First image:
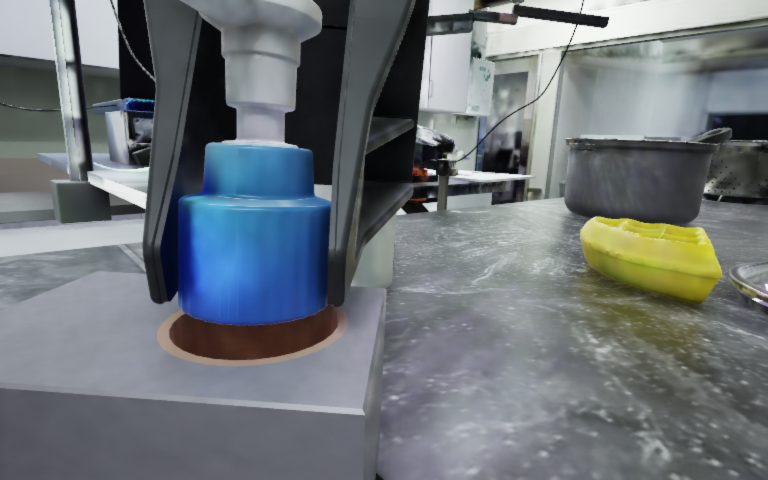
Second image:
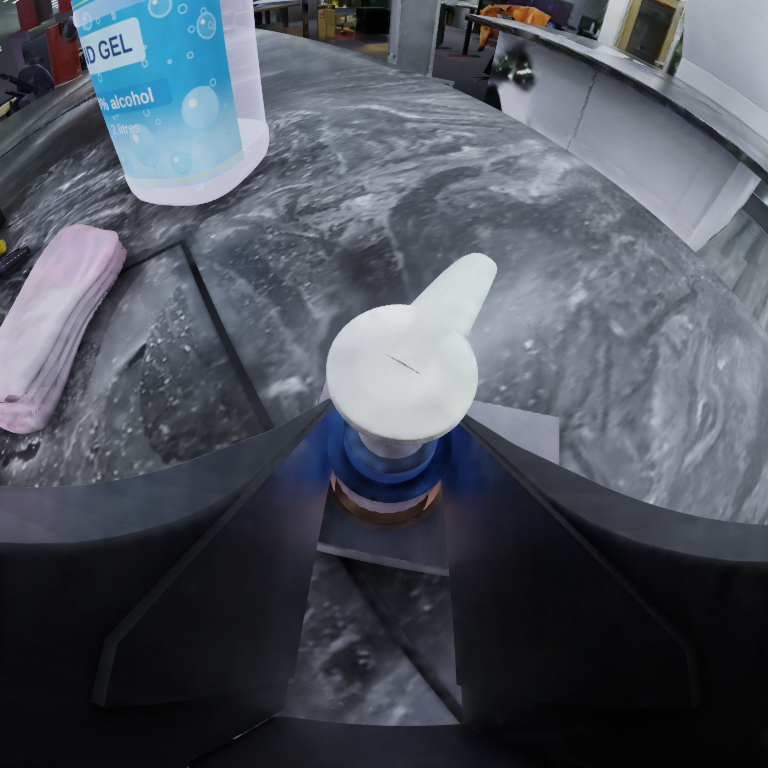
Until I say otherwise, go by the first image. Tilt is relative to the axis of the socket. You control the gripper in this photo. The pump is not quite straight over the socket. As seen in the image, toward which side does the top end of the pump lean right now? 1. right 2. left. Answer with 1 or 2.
1
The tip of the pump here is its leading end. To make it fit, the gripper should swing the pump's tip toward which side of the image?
Right
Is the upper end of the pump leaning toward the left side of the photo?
No
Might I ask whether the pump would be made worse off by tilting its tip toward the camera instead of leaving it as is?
Yes
